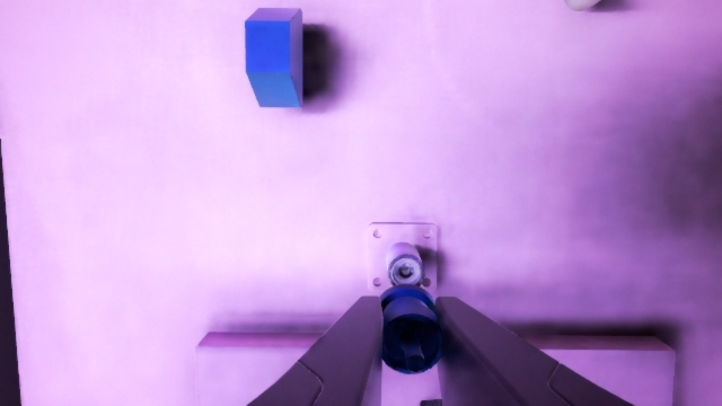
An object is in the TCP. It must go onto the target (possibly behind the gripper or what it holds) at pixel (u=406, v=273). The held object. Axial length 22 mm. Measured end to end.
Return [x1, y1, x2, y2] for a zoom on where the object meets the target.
[300, 206, 500, 406]
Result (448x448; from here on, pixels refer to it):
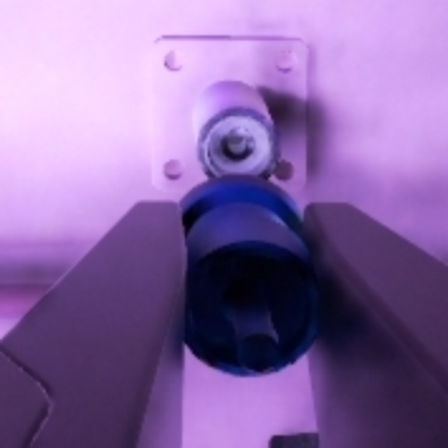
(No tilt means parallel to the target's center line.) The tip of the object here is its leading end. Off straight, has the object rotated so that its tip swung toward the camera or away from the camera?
Toward the camera
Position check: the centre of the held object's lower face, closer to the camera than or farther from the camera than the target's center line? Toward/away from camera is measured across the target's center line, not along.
farther
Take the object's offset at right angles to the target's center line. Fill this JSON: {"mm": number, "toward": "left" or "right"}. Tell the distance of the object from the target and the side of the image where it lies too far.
{"mm": 2.3, "toward": "left"}
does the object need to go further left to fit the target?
no
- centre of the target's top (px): [239, 150]
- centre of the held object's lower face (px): [235, 238]
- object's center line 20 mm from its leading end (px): [256, 343]
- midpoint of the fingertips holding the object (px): [225, 255]
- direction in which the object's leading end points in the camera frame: [0.00, -0.21, 0.98]
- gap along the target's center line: 2.5 mm
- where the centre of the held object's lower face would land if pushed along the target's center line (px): [234, 230]
